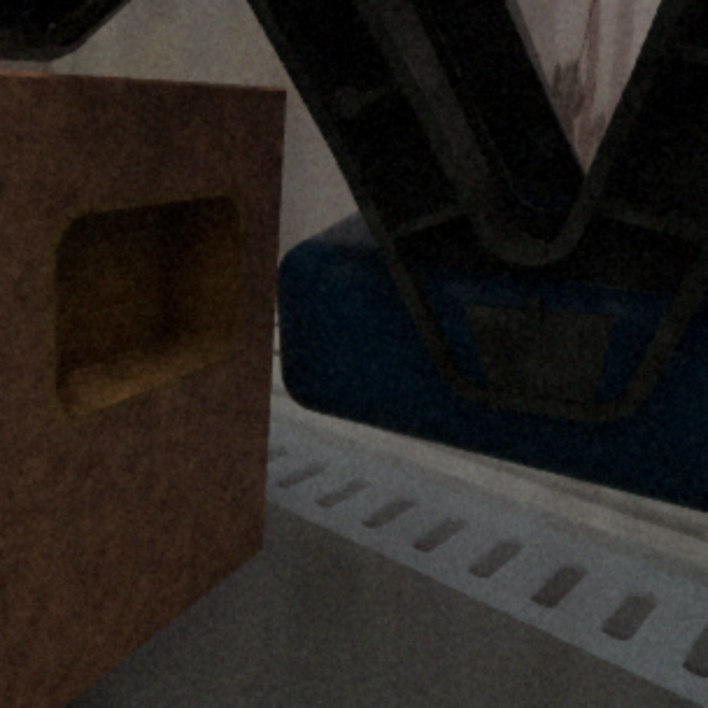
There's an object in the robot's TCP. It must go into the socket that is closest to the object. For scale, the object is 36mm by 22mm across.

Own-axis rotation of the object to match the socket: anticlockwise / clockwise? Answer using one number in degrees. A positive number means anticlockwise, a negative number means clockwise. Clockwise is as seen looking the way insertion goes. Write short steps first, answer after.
Across its leading end, its midline runs from [328, 220] to [333, 351]
Matched to the socket, that would run from [333, 218] to [328, 354]
So it's rolled about 9° anticlockwise
Answer: -9
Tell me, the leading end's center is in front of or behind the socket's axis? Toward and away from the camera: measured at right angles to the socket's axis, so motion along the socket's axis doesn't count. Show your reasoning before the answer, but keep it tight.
Leading end at [330, 287], socket at [159, 296]
Gap along the axis ≈ 15.6 mm
Pushed straight in, it lands at [234, 271]
Its miss has a component of 68.4 px away from the viewer
Scale that way ≈ 3.96 px/mm
Offset = 68.4 / 3.96 = 17.3 mm
Answer: Behind
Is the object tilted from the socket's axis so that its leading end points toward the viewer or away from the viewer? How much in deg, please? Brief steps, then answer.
If it were straight, the object would be seen about 66° from end-on
It's seen about 65° from end-on
Its rear end leans 66 - 65 = 1° toward the viewer, so its leading end points away from the viewer
Answer: 1° away
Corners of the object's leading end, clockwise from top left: [264, 256], [379, 191], [381, 311], [273, 401]
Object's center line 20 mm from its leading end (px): [486, 309]
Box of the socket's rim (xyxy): [54, 192, 242, 427]
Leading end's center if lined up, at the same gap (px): [262, 317]
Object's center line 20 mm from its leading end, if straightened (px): [486, 313]
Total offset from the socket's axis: 18.1 mm
